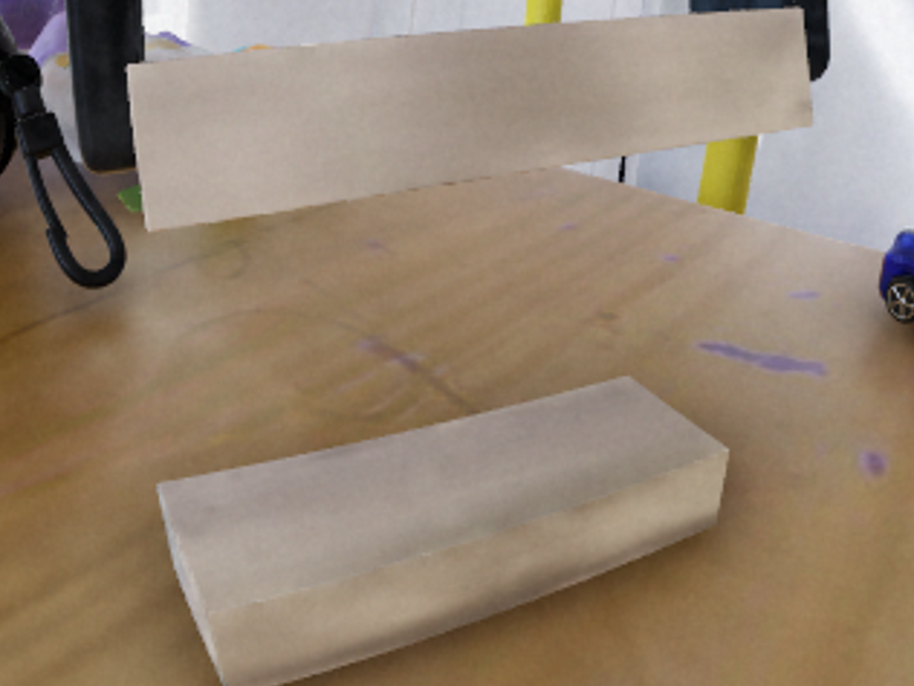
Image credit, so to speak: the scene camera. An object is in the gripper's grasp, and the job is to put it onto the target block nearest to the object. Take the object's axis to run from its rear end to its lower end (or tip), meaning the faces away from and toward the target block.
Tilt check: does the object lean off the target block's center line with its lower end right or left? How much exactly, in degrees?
12 degrees right
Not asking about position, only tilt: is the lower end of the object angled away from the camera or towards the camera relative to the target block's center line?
Towards
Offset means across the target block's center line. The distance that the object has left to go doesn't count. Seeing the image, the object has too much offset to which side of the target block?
The right
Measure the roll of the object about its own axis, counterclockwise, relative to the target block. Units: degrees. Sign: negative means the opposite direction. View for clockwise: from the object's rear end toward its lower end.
-7
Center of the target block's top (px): (457, 475)
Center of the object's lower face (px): (487, 167)
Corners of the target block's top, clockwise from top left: (153, 481), (629, 372), (734, 449), (204, 616)
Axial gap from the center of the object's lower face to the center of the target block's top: 42.3 mm
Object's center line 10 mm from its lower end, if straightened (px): (495, 79)
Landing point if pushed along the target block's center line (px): (471, 478)
